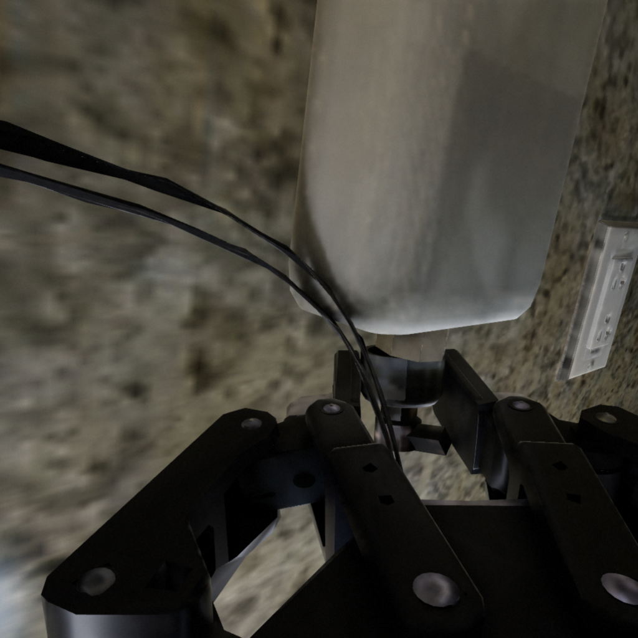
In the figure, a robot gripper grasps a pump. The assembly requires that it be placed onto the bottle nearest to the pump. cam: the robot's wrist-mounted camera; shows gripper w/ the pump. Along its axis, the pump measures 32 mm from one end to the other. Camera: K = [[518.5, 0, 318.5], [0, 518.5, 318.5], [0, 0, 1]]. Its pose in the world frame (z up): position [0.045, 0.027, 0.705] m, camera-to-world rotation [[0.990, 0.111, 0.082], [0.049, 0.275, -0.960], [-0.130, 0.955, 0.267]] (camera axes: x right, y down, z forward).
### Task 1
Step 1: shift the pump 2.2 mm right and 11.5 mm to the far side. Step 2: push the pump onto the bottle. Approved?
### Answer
No. That move goes the wrong way. Swing the pump's tail end 6° left and 5° to the far side, pivoting on its leading end. Shift the pump 2.2 mm right and 11.5 mm to the near side. Then slide it straight on.

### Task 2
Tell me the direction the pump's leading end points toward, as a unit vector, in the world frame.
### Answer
[-0.09, -0.12, -0.99]

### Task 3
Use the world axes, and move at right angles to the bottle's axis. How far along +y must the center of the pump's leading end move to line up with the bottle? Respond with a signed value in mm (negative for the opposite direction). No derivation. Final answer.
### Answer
11.7

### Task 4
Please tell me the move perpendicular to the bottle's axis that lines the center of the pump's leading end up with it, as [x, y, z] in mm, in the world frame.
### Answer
[-1.0, 11.7, 0.0]

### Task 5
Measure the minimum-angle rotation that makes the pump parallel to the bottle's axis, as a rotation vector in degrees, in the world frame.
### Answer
[7, -5, 0]

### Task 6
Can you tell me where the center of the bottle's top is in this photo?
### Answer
(410, 349)

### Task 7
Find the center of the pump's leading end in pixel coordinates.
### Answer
(402, 349)

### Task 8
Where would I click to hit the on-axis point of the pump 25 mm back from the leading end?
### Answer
(397, 427)

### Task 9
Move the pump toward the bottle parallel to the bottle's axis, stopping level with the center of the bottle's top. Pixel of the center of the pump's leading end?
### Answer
(404, 337)

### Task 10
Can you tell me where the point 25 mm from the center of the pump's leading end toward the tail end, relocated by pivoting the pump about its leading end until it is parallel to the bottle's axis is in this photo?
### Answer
(389, 423)
